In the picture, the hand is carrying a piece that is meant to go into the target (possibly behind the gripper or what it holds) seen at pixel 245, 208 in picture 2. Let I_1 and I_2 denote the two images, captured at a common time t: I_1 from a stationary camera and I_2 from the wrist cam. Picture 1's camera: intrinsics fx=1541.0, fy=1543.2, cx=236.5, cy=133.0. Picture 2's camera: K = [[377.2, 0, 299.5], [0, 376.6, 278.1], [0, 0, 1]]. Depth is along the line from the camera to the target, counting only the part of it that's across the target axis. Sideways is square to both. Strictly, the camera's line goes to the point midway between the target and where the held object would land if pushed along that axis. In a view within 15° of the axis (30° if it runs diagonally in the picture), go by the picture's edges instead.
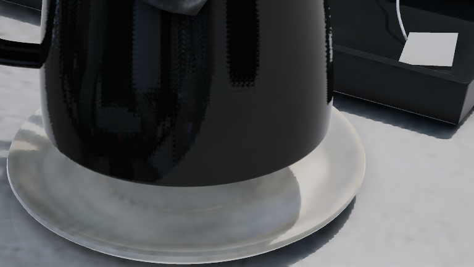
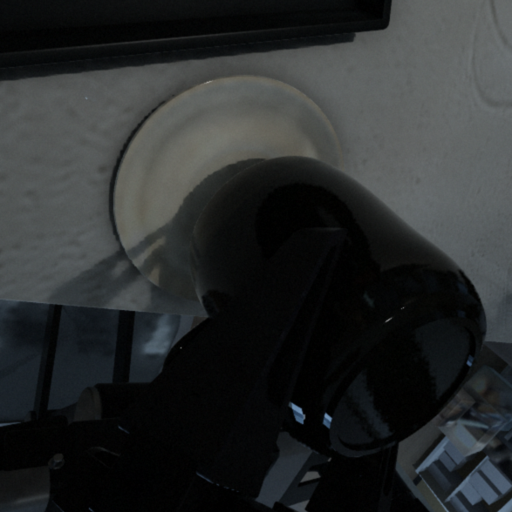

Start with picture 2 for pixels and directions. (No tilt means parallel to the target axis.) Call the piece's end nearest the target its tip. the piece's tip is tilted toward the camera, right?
no
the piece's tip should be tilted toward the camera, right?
yes
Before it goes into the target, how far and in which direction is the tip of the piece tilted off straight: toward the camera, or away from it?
3.4° away from the camera
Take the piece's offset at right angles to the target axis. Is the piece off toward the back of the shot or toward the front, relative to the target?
Toward the back
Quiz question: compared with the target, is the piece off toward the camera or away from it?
Away from it
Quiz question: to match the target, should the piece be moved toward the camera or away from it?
Toward it
